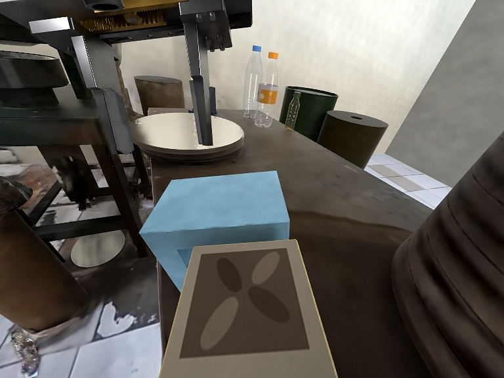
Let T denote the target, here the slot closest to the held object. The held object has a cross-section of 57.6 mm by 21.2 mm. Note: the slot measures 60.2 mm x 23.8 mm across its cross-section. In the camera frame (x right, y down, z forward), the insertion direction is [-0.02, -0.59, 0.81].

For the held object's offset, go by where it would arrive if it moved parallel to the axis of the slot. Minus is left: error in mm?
14.4 mm
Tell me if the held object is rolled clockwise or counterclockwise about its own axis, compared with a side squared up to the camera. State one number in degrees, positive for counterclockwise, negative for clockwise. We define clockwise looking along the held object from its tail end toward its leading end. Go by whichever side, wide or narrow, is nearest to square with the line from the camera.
4
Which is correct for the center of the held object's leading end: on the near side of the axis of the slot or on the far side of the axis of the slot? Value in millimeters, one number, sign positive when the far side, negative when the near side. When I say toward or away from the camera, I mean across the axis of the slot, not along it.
-24.0
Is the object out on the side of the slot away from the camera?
No
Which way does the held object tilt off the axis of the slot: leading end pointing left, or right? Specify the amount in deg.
Left, 1°
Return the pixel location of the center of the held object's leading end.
[246, 253]
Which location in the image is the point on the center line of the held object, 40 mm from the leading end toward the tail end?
[247, 340]
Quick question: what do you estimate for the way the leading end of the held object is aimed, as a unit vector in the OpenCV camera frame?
[-0.04, -0.59, 0.81]
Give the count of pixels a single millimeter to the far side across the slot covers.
0.8
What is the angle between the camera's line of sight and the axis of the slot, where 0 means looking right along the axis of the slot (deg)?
57°
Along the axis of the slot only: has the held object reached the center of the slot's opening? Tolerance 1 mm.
No
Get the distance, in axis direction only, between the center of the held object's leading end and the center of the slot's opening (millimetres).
13.0 mm
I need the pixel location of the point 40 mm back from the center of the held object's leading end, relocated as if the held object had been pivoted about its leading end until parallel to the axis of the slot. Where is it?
[246, 340]
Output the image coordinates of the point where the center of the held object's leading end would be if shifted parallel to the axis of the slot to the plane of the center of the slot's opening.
[246, 235]
